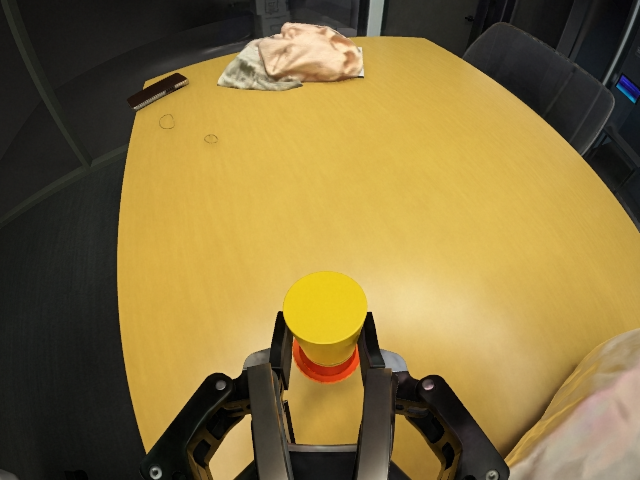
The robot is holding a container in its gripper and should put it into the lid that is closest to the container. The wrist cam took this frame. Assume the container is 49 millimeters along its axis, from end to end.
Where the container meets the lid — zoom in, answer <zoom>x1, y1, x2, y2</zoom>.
<zoom>280, 250, 410, 380</zoom>
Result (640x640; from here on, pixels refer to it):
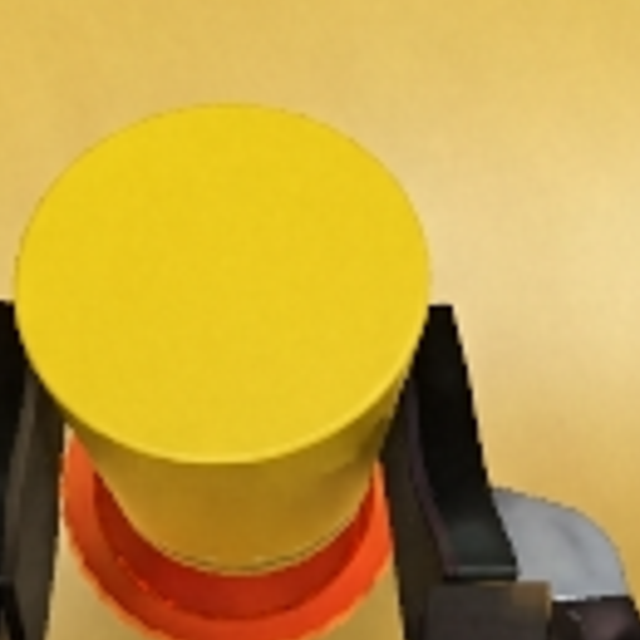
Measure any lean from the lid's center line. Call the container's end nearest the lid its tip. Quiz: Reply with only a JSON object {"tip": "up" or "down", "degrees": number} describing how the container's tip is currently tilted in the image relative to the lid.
{"tip": "down", "degrees": 11}
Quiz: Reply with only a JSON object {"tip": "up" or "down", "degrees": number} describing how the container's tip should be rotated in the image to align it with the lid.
{"tip": "up", "degrees": 11}
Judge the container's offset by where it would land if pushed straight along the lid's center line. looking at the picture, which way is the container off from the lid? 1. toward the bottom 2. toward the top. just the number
2
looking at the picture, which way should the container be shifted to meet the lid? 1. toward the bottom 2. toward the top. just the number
1
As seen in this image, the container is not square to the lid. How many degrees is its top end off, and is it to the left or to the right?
5 degrees, to the left
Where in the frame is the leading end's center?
(241, 451)
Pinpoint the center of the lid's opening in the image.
(234, 483)
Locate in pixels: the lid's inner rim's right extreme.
(373, 481)
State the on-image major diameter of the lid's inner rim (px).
277
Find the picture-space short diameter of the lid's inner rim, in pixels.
261
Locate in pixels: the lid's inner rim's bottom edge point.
(235, 620)
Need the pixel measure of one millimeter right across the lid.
7.1
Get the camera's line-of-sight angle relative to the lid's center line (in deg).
10
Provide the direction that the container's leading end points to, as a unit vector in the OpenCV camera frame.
[0.07, 0.68, 0.73]
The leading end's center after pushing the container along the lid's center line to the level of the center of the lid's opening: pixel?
(236, 472)
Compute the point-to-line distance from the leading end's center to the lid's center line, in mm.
2
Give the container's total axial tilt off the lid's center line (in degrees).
12
